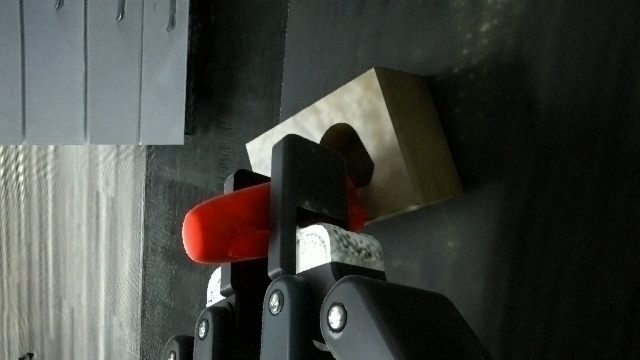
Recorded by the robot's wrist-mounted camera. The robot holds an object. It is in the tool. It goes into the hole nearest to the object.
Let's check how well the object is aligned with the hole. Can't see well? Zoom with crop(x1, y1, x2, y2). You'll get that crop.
crop(130, 60, 430, 360)
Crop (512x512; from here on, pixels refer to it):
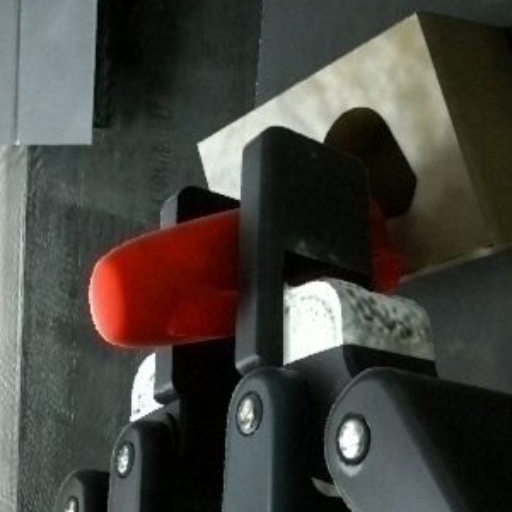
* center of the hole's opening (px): (361, 173)
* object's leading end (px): (362, 249)
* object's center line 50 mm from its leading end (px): (115, 303)
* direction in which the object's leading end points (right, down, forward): [0.72, -0.11, 0.69]
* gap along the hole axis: 0.0011 m
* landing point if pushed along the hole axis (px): (365, 249)
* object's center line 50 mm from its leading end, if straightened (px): (131, 292)
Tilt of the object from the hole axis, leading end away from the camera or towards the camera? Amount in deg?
towards, 5.2 degrees
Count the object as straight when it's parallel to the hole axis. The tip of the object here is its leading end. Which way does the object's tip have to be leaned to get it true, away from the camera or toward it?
Away
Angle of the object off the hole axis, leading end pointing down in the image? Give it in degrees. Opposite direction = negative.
-1.6
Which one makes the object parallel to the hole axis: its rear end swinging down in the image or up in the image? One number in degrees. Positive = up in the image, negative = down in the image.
1.6
